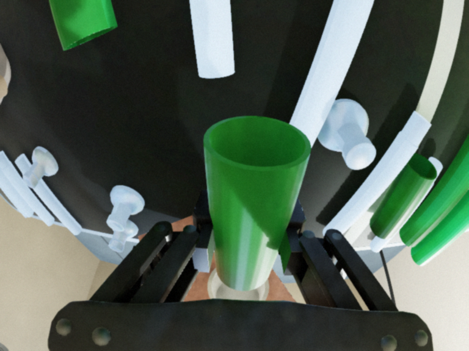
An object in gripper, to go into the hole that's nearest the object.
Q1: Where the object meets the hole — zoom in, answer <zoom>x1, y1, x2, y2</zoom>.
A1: <zoom>100, 80, 350, 330</zoom>
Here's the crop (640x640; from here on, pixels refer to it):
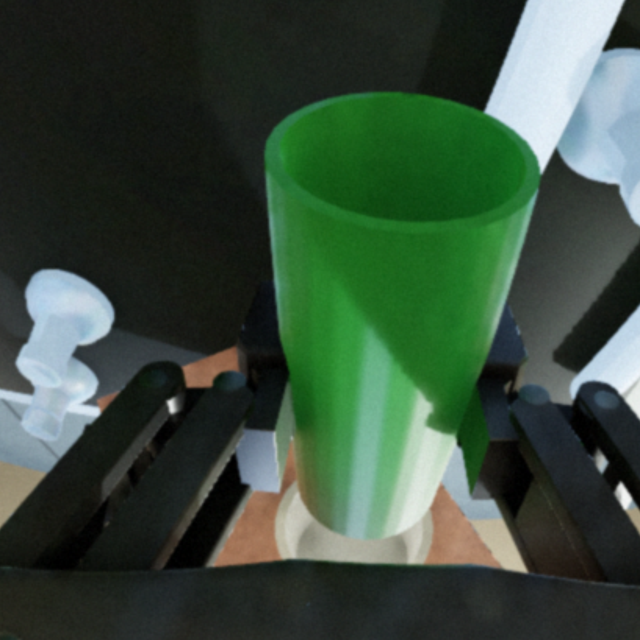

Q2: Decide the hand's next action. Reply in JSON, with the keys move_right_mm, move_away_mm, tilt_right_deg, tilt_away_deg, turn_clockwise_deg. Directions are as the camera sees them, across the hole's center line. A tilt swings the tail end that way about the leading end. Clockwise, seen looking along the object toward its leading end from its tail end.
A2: {"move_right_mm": -1.9, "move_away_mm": -5.0, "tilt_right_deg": -1, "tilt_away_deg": -4, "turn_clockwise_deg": 0}
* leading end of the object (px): [367, 475]
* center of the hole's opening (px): [354, 526]
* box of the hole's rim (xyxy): [285, 465, 422, 590]
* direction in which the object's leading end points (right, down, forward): [-0.02, 0.77, 0.64]
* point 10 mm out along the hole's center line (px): [354, 515]
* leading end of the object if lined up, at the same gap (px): [356, 495]
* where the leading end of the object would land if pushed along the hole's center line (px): [363, 508]
